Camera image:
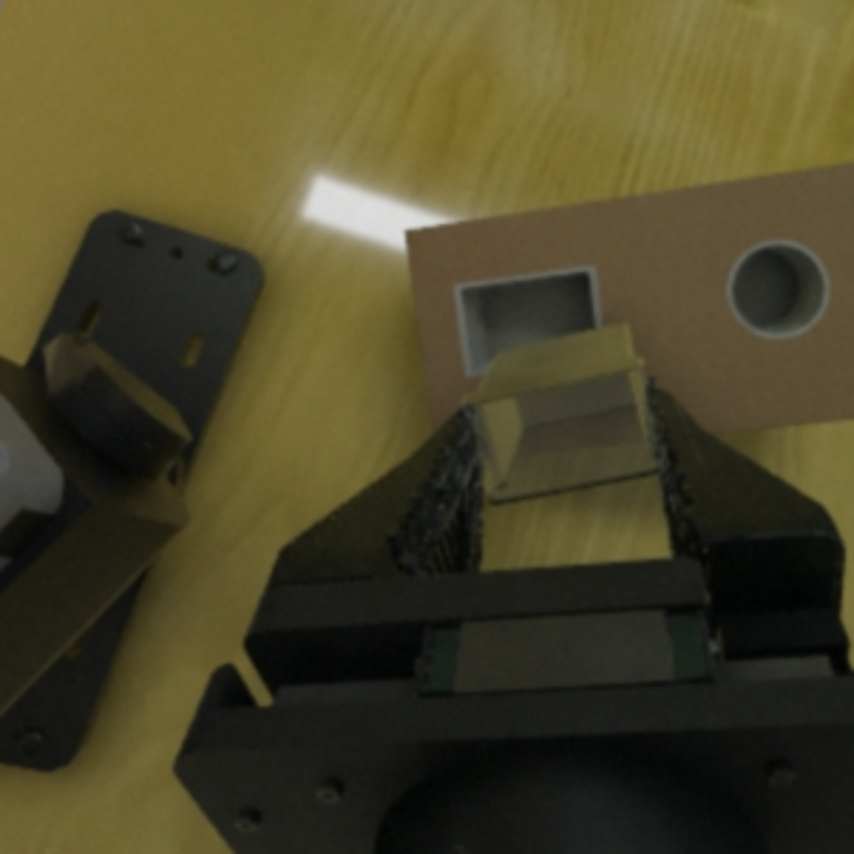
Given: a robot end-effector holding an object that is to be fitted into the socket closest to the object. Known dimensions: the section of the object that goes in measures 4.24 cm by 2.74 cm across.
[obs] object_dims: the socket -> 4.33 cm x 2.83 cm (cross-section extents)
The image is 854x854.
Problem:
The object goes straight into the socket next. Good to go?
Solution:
Not yet. Swing the object's rear end 8 degrees up in the image, pivoting on its leading end. Twist it 6 degrees clockwise, as seen from its rear end. Move the object 15 mm left and 17 mm up in the image. Then push it straight in.
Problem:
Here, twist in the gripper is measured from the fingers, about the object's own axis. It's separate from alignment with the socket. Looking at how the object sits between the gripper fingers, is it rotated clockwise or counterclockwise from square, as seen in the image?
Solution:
Counterclockwise
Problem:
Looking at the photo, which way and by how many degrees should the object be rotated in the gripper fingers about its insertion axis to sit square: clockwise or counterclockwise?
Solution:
clockwise, 7°
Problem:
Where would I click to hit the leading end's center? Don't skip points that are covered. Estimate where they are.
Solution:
(573,375)
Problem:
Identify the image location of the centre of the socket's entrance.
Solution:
(529,322)
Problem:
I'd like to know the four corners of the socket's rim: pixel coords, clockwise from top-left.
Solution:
(460,288), (588,270), (600,356), (471,372)
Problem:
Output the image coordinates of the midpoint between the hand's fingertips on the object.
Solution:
(564,414)
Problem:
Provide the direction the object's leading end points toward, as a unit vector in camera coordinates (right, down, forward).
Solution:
[0.12, -0.17, 0.98]
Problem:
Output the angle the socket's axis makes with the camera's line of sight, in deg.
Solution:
8 degrees
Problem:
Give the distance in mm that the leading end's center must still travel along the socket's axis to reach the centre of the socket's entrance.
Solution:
Can't tell exactly when looking along the axis: roughly 0 to 19 mm. A look from the side would settle it.
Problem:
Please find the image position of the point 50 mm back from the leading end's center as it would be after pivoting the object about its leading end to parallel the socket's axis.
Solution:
(562,402)
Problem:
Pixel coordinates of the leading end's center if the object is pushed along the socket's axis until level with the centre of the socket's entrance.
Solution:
(574,374)
